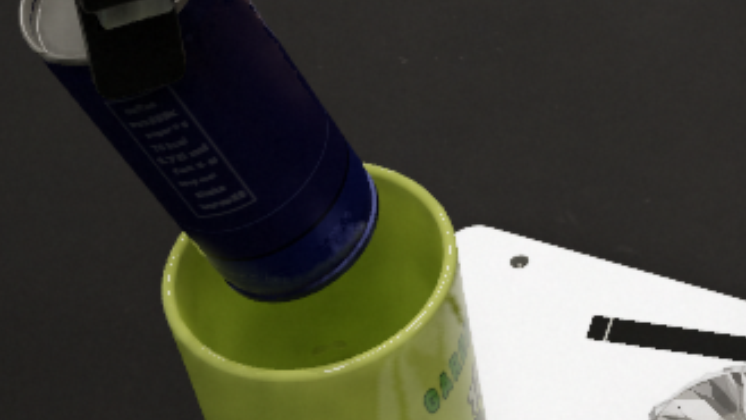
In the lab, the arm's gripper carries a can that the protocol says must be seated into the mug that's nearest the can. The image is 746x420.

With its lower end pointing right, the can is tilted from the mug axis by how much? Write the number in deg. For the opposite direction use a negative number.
15

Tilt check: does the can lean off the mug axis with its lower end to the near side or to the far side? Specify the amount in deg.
far side, 3°
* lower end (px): (298, 229)
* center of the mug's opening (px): (307, 263)
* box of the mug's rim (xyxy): [173, 166, 444, 368]
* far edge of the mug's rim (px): (283, 172)
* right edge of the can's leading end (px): (377, 190)
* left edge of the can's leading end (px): (219, 266)
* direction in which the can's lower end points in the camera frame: [0.40, 0.54, 0.74]

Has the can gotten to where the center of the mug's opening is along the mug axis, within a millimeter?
no
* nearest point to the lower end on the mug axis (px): (298, 227)
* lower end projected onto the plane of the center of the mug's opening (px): (307, 264)
